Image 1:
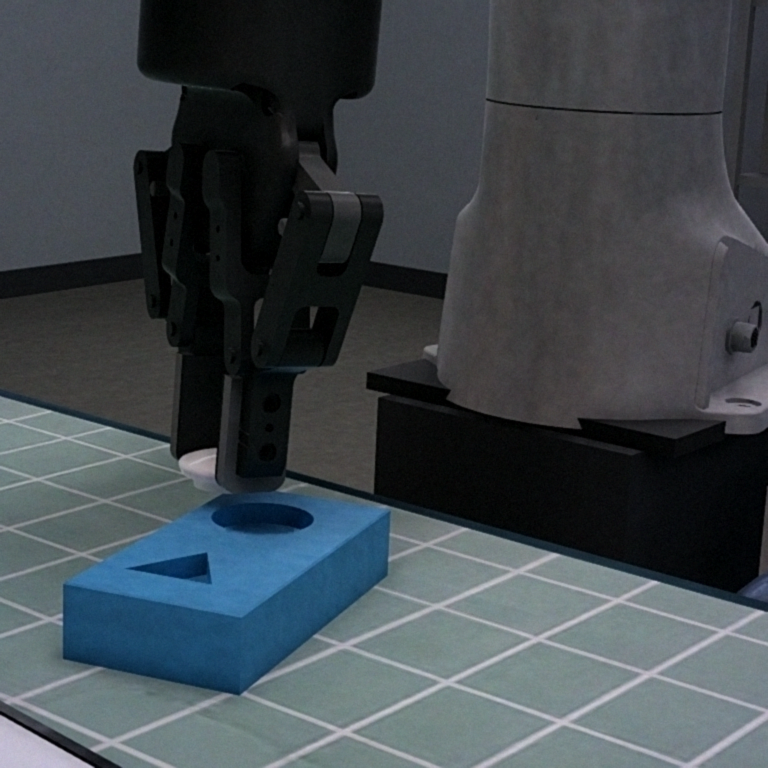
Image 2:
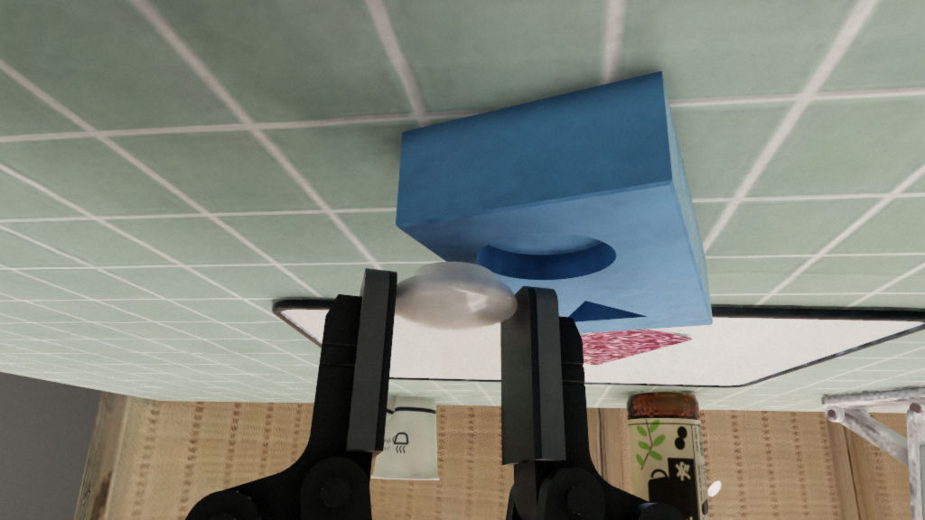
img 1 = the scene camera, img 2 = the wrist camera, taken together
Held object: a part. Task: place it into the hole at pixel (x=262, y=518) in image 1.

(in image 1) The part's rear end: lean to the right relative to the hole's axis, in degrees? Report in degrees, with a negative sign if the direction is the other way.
+2

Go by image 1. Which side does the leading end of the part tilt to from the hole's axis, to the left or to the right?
left

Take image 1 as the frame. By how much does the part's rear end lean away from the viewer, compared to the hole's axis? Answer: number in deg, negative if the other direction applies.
+1

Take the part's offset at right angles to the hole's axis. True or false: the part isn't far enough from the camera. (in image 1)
False

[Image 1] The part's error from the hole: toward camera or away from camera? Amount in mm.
Away from camera, 17.2 mm.

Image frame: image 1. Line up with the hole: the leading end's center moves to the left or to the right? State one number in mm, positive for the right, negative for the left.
+13.2

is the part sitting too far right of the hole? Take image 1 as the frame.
no

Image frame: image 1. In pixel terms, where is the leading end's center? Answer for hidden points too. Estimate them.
(222, 485)

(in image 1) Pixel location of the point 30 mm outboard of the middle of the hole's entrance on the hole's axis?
(265, 427)

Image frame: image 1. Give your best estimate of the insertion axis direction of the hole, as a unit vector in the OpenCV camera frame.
[-0.04, 0.97, 0.23]

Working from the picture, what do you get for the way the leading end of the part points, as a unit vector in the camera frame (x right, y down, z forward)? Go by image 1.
[-0.08, 0.98, 0.20]

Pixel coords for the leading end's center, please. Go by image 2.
(454, 276)

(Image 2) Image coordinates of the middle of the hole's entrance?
(545, 259)

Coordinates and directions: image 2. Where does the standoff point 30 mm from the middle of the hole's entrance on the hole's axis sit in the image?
(547, 386)

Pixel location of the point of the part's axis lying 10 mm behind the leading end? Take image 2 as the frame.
(452, 317)

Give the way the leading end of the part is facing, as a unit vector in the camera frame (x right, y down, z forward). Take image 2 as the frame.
[0.02, -0.92, 0.38]

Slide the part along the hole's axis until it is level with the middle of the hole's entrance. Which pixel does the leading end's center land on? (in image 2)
(454, 255)

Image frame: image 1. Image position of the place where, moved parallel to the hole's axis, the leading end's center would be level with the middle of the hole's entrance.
(222, 501)
